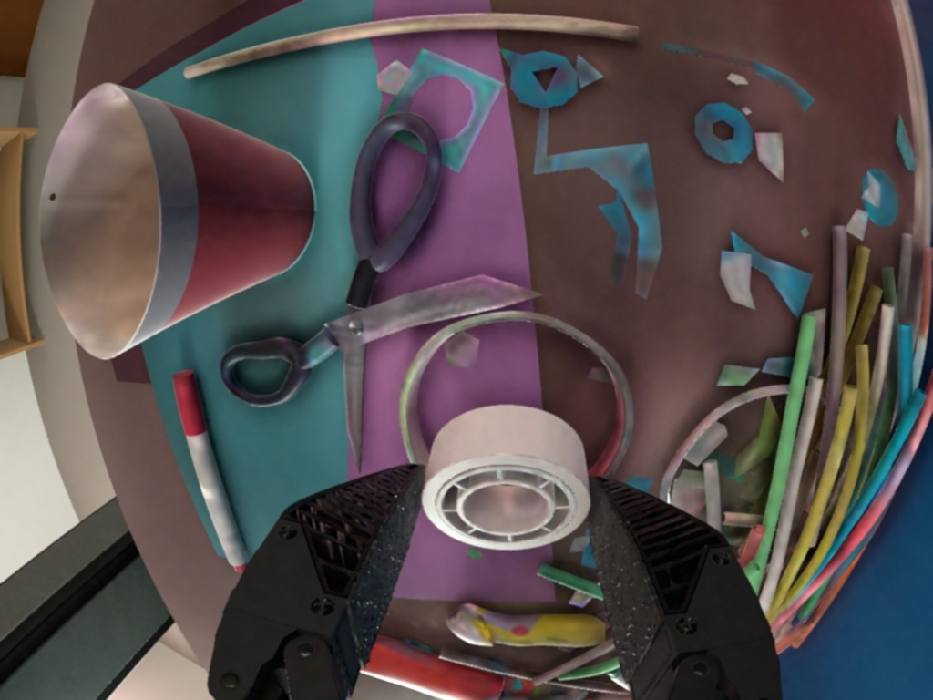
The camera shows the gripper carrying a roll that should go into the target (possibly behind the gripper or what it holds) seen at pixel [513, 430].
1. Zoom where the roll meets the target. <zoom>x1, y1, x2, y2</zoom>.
<zoom>270, 180, 730, 640</zoom>
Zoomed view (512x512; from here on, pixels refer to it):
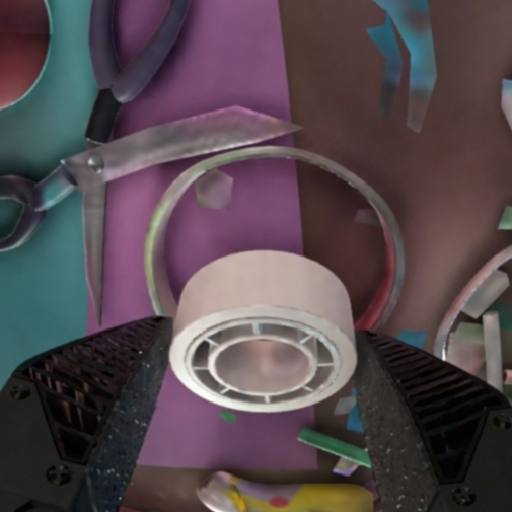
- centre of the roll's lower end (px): (264, 313)
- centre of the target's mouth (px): (271, 278)
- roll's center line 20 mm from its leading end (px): (262, 367)
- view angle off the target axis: 27°
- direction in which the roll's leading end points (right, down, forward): [0.10, -0.56, 0.82]
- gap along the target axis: 12 mm
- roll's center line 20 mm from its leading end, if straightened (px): (257, 350)
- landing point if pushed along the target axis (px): (268, 294)
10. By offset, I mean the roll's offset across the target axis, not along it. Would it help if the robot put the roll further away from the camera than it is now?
No
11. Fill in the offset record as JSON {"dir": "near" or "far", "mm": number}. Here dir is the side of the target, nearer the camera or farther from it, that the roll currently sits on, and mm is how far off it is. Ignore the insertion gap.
{"dir": "far", "mm": 6}
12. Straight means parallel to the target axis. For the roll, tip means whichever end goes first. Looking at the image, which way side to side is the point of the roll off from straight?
Left
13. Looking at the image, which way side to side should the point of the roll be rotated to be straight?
Right
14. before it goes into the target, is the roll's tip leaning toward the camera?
yes
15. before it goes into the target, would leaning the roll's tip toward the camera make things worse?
yes
